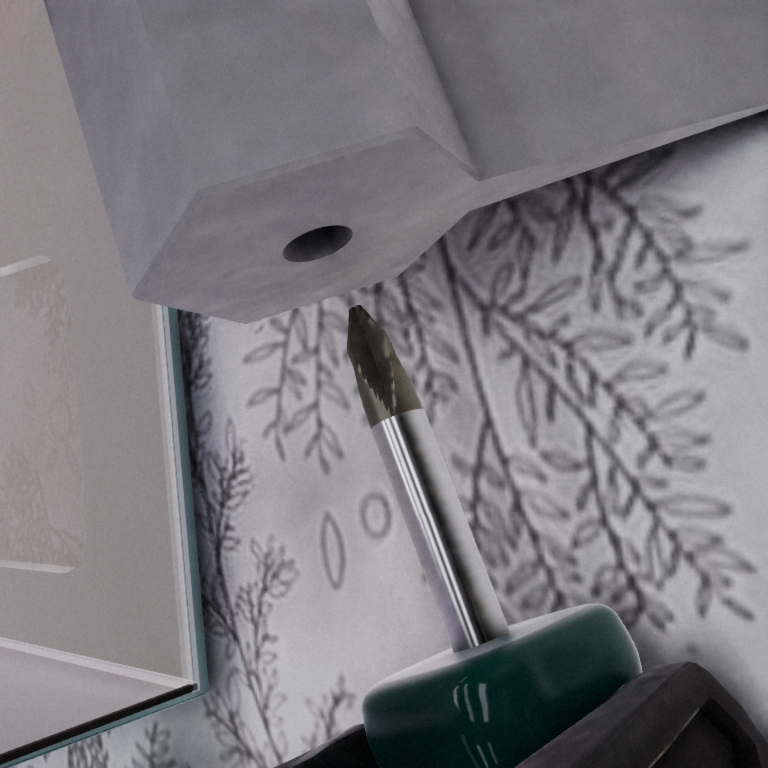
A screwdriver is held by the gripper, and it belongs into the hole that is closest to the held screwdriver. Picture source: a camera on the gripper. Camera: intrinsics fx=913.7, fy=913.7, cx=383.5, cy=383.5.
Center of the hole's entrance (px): (317, 244)
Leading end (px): (355, 308)
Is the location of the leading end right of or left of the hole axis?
Right
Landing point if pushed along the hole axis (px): (346, 285)
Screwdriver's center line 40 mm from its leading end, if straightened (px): (484, 668)
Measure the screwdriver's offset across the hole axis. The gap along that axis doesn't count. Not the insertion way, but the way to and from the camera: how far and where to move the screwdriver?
13.4 mm closer to the camera
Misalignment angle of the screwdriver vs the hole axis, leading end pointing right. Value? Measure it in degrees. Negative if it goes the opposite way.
-1
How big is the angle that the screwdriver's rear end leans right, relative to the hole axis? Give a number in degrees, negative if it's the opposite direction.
1
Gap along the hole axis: 2.8 mm
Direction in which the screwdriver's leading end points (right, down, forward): [-0.35, -0.91, 0.22]
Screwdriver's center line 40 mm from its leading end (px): (490, 665)
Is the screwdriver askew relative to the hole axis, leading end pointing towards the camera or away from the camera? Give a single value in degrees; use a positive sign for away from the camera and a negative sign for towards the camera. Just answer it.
-1
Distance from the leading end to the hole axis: 13.5 mm
